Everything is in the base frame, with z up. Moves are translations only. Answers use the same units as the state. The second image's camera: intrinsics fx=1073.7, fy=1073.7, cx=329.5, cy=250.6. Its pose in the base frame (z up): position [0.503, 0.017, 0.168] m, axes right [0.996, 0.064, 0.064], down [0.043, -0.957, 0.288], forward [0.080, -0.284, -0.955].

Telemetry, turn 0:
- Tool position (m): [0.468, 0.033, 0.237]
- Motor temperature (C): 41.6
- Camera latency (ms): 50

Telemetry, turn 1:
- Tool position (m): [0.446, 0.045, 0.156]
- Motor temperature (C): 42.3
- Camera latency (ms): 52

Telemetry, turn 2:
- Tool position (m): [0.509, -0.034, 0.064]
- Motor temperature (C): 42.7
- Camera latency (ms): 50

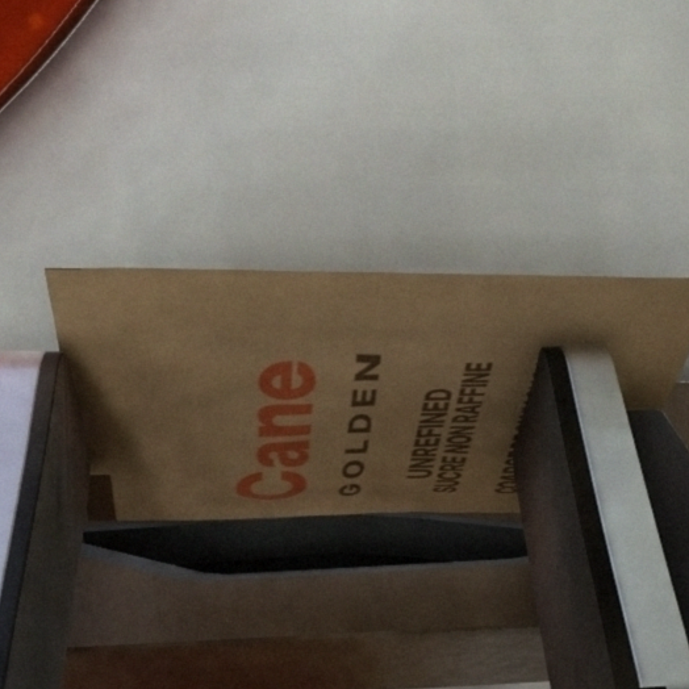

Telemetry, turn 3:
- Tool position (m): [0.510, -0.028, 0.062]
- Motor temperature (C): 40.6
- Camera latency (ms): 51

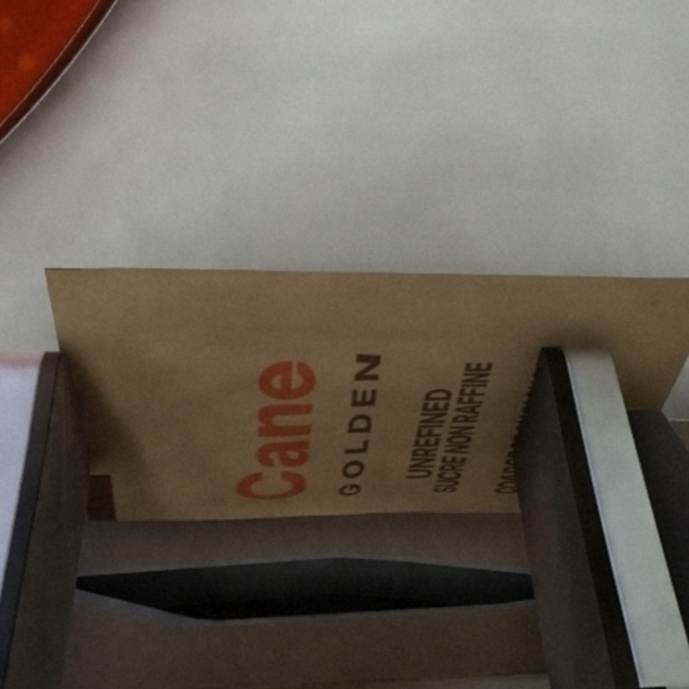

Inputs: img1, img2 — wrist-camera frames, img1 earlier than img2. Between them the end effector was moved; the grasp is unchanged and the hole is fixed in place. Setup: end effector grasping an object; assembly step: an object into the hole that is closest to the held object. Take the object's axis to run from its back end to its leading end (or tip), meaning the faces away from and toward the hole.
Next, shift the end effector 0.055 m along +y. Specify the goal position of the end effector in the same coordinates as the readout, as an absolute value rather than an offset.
[0.510, 0.027, 0.062]

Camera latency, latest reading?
51 ms
